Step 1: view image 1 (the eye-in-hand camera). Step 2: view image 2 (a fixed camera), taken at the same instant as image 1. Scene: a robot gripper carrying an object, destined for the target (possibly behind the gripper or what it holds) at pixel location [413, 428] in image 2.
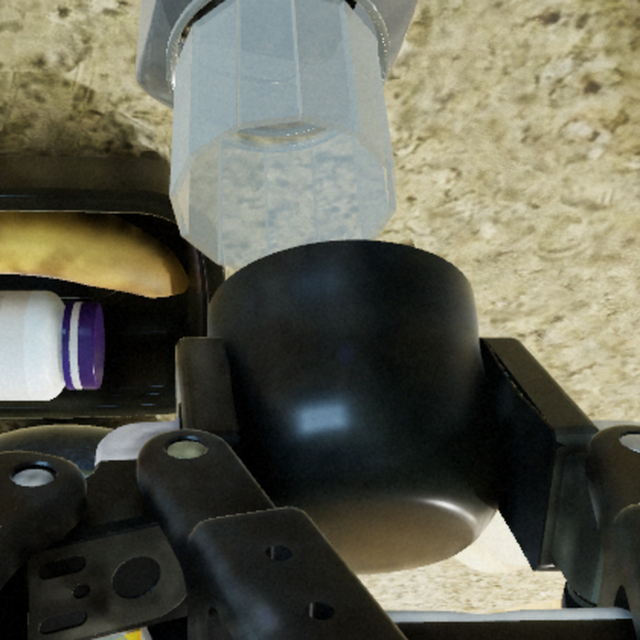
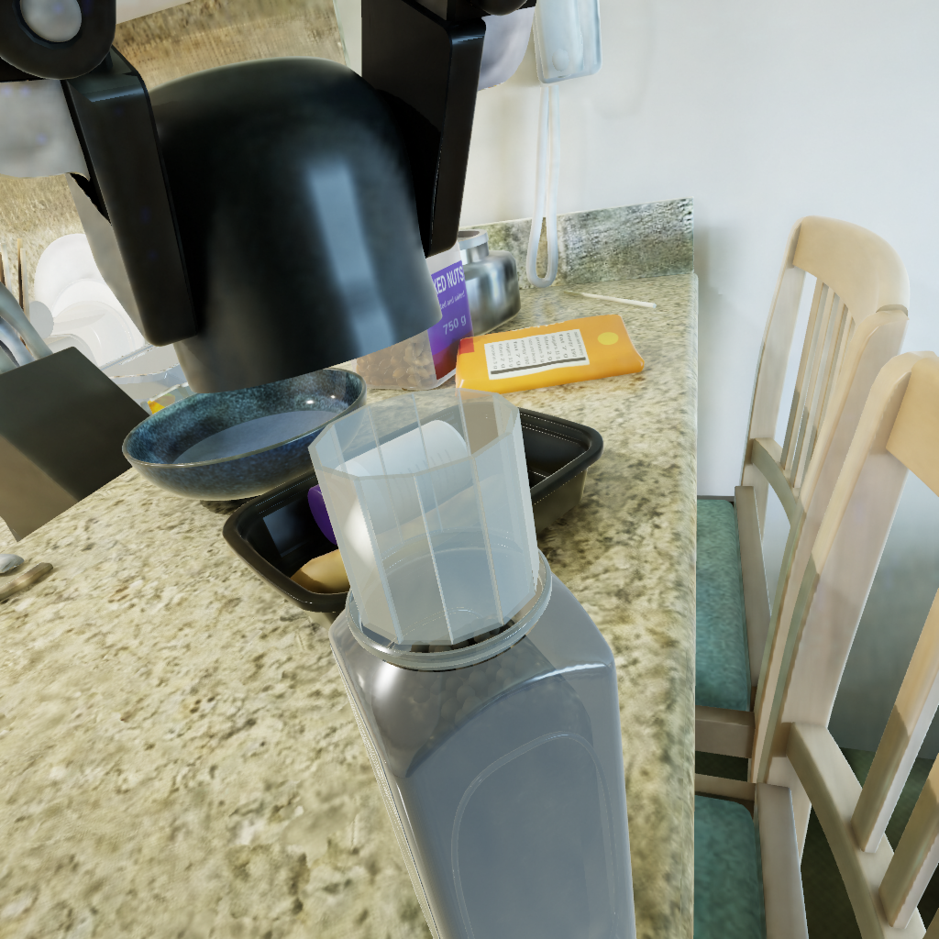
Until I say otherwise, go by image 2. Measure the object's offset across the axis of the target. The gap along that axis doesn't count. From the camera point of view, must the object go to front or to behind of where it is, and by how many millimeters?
To front, 4.7 mm

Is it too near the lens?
No

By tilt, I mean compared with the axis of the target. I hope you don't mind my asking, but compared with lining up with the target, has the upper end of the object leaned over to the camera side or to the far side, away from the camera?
Far side

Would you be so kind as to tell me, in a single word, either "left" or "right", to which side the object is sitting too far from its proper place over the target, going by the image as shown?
left

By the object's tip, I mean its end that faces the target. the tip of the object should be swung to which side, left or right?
left
